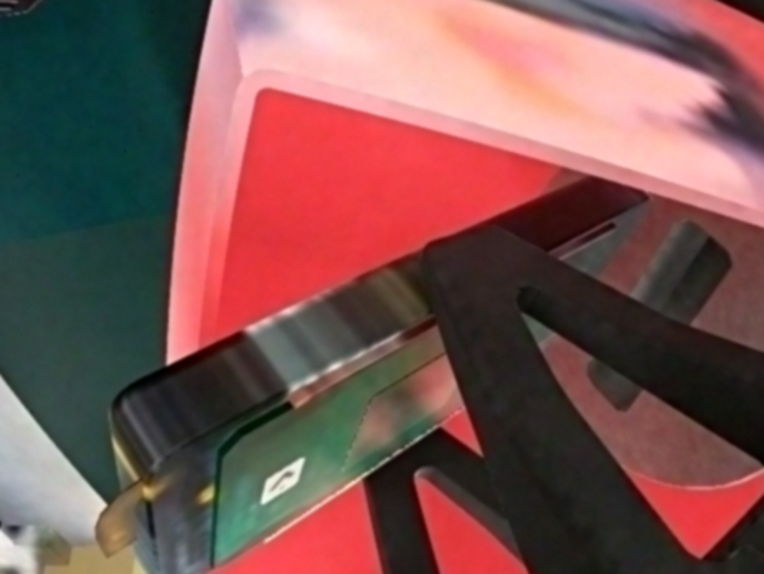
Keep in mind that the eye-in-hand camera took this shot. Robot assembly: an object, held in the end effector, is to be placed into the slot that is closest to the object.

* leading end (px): [583, 260]
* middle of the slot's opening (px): [651, 322]
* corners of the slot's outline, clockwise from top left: [682, 210], [736, 259], [623, 416], [581, 372]
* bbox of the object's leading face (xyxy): [528, 170, 655, 340]
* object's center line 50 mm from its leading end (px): [428, 349]

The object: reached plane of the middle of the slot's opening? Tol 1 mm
no
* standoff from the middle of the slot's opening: 19 mm
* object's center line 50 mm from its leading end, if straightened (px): [411, 319]
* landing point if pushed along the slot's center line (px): [631, 244]

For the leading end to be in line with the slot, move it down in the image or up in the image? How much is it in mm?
down, 20 mm

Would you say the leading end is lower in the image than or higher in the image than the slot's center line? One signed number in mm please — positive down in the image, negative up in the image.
-20

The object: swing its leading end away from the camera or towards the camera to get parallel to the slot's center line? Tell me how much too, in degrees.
towards, 1°

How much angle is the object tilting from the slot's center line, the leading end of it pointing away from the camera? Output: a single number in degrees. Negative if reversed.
1

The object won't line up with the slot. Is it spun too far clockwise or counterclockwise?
It's spun 6° too far clockwise.
